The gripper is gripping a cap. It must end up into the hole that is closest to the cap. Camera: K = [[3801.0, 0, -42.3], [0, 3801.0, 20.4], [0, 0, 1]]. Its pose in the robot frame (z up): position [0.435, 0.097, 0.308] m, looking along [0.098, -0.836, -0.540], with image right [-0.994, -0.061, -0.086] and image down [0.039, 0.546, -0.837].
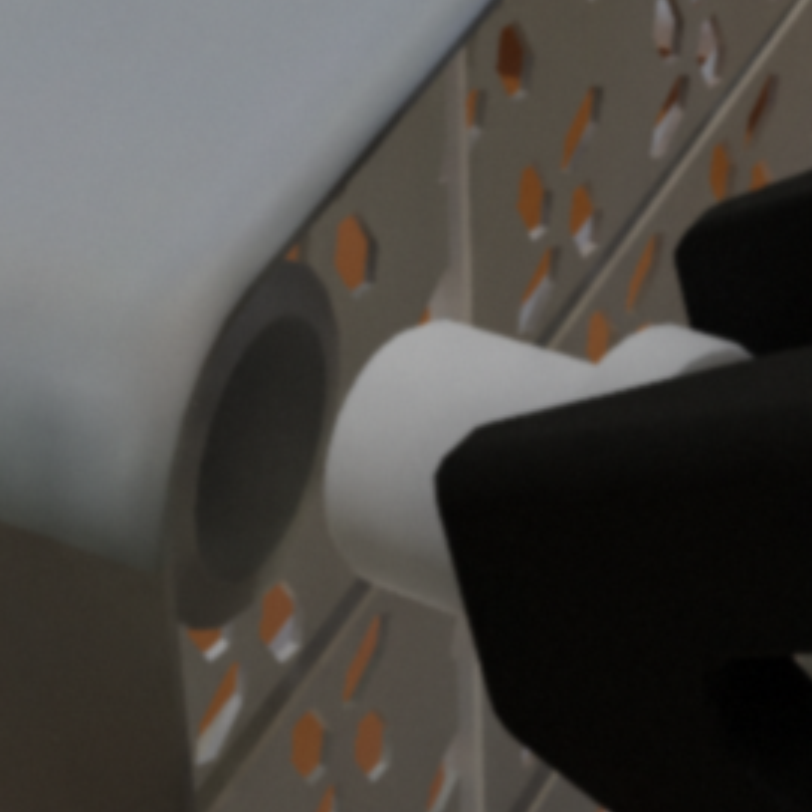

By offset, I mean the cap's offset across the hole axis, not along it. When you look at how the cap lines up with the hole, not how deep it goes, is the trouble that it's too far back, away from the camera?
No

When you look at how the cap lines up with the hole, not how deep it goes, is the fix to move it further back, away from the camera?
Yes

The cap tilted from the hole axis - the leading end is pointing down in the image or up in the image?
up

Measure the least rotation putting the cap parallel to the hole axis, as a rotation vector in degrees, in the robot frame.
[-3, -5, 9]

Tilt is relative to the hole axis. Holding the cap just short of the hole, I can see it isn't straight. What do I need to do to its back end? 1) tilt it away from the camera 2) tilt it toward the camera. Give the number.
1

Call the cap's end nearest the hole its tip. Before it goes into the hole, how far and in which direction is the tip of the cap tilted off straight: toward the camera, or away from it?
11° away from the camera

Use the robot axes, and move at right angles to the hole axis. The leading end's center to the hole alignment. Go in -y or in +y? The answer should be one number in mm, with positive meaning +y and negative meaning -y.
-0.1

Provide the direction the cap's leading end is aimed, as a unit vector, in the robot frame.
[0.80, -0.60, -0.10]
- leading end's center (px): (397, 446)
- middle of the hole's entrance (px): (260, 449)
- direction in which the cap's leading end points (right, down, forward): [-0.75, -0.21, 0.63]
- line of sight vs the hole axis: 68°
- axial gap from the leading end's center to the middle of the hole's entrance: 7.6 mm
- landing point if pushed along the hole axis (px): (255, 403)
